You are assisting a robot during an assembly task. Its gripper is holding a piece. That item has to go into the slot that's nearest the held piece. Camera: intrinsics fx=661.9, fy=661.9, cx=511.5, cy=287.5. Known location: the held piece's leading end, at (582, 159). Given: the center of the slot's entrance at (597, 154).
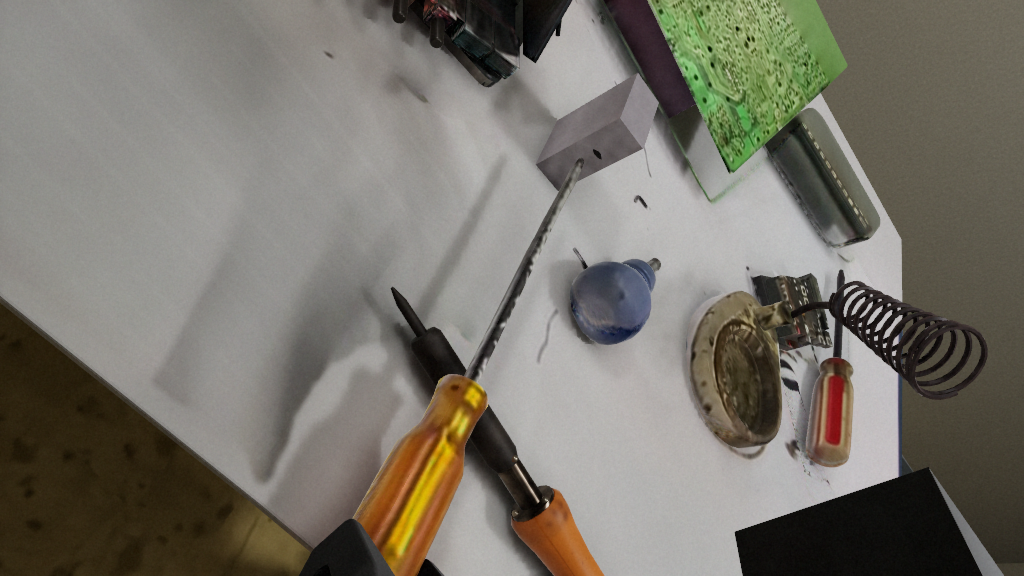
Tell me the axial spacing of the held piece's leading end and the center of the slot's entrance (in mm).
11.1

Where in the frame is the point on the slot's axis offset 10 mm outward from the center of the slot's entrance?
(592, 166)

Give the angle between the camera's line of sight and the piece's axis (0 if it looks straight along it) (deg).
40

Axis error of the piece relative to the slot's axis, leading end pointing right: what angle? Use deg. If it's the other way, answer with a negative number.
3

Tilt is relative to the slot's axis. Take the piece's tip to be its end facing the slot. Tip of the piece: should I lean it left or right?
Left.

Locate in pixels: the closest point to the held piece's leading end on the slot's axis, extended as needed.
(591, 168)

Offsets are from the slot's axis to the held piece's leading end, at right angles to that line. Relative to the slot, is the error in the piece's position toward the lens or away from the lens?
Toward the lens

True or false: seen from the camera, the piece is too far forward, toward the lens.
True

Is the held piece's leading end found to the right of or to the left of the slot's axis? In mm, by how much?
5.5 mm left

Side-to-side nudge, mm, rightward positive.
5.5 mm

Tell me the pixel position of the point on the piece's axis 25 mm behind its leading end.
(564, 194)

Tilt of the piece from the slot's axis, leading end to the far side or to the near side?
Near side

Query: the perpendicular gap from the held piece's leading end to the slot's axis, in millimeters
6.1
